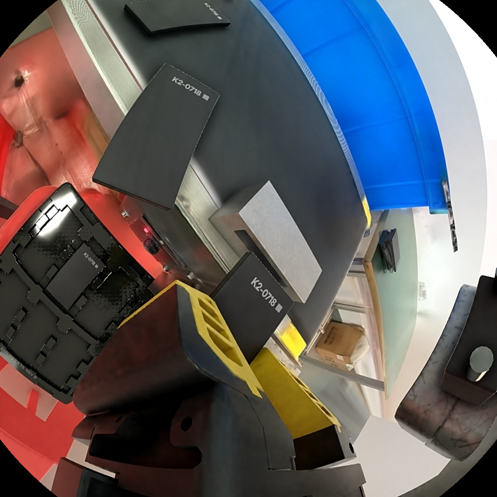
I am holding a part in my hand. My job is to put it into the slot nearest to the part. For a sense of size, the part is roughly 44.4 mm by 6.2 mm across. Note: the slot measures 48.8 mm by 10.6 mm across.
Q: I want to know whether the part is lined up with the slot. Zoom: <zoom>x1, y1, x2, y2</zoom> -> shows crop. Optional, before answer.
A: <zoom>170, 160, 350, 340</zoom>
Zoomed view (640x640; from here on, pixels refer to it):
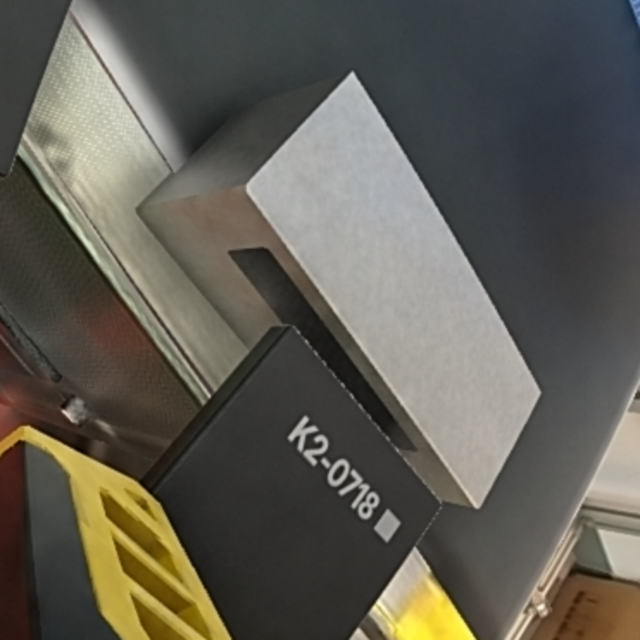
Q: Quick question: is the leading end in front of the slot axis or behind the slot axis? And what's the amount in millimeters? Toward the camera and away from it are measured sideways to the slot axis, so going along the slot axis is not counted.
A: 0 mm
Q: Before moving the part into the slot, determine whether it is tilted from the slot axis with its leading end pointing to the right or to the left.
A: Right
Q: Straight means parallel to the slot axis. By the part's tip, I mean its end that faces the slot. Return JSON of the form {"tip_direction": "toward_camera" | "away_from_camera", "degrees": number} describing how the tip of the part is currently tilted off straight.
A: {"tip_direction": "toward_camera", "degrees": 2}
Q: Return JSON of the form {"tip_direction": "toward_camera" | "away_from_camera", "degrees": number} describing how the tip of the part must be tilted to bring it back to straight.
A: {"tip_direction": "away_from_camera", "degrees": 2}
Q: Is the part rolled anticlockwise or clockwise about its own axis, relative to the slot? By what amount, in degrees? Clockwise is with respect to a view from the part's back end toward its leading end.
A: Anticlockwise, 6 degrees
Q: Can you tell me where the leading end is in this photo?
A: (364, 420)
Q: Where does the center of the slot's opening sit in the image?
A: (329, 358)
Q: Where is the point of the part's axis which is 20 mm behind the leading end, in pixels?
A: (291, 517)
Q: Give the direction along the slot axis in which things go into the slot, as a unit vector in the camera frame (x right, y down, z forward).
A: [0.56, -0.71, 0.43]
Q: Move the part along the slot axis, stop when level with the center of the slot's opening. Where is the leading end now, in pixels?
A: (381, 395)
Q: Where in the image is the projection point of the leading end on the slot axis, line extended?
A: (311, 383)
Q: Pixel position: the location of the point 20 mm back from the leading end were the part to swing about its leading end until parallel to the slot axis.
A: (296, 519)
